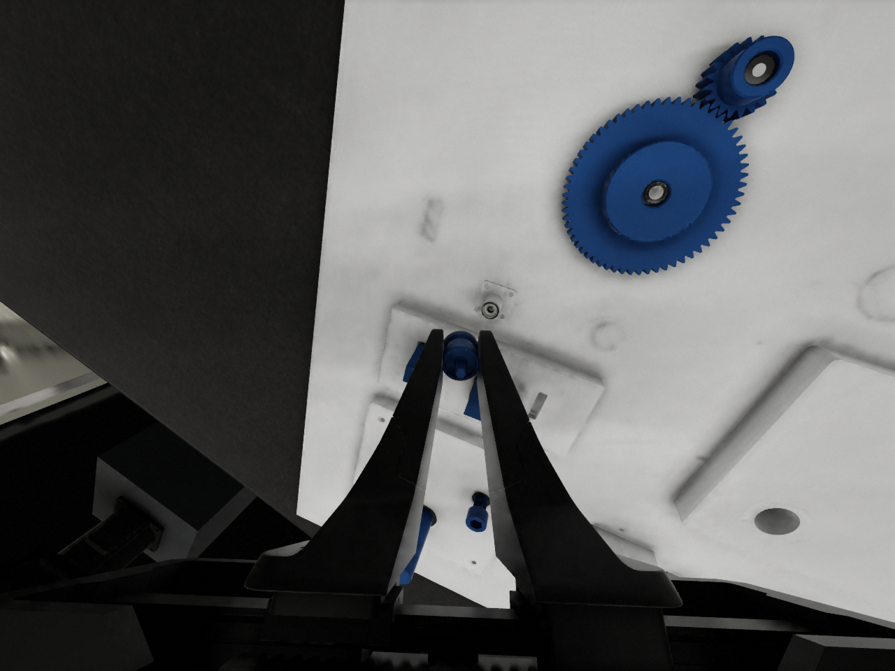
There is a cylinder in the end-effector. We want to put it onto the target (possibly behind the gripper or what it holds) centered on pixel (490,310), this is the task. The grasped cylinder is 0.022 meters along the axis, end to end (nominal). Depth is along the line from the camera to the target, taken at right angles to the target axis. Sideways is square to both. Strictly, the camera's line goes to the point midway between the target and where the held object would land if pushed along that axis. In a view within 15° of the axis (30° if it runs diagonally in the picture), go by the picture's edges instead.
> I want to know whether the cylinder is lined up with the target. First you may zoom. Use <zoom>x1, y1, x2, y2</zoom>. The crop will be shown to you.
<zoom>390, 270, 520, 400</zoom>
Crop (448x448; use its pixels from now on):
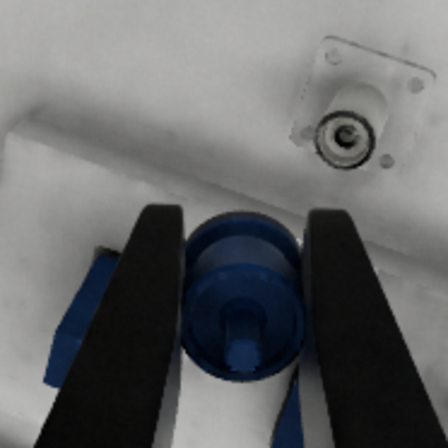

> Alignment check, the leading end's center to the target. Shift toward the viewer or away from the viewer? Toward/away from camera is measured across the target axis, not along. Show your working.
Leading end at [241, 269], target at [344, 141]
Gap along the axis ≈ 32.6 mm
Pushed straight on, it lands at [296, 174]
Its miss has a component of 51.8 px away from the viewer
Scale that way ≈ 6.86 px/mm
Offset = 51.8 / 6.86 = 7.6 mm
Answer: toward

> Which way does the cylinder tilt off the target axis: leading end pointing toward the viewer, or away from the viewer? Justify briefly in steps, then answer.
Leading end at [241, 269]
20 mm back along its center line: [243, 348]
If it were straight, that would be at [192, 352]
The difference has a component of 24.2 px toward the viewer
At about 8.79 px/mm, that's 24.2 / 8.79 = 2.8 mm
Its rear end leans asin(2.8 / 20) = 8° that way, so its leading end points away from the viewer
Answer: away

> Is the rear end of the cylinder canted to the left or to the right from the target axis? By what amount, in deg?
right, 12°

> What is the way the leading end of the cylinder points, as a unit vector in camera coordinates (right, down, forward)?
[0.03, -0.35, 0.94]

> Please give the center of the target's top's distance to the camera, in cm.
15.5 cm

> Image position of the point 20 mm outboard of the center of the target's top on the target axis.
[318, 191]

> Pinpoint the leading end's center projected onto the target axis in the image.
[298, 231]
